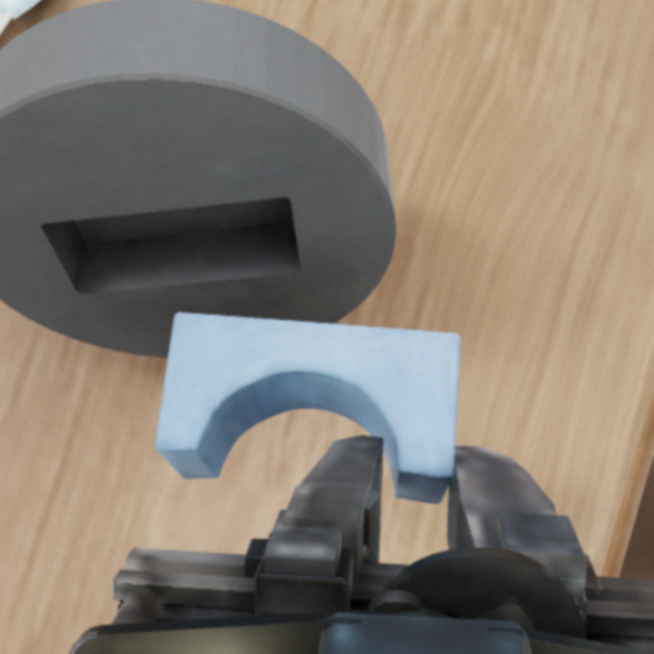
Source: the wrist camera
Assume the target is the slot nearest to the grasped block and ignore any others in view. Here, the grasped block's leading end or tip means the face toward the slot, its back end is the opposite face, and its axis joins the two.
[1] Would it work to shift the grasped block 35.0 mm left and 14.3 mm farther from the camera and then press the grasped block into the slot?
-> No. Tilt the grasped block's back end 8° right and 12° closer to the camera, pivoting on its leading end. Then make that move, and push it straight in.
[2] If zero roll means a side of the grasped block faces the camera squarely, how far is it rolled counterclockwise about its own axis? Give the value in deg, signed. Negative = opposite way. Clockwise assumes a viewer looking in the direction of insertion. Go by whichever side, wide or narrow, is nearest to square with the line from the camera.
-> 8
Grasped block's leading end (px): [317, 345]
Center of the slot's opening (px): [176, 249]
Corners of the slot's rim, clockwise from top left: [35, 224], [288, 196], [305, 272], [79, 294]
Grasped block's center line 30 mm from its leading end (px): [300, 474]
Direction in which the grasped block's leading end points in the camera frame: [0.13, -0.93, 0.36]
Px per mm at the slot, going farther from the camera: 2.3
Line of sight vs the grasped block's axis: 70°
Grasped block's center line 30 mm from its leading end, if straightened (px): [322, 467]
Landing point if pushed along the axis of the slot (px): [312, 217]
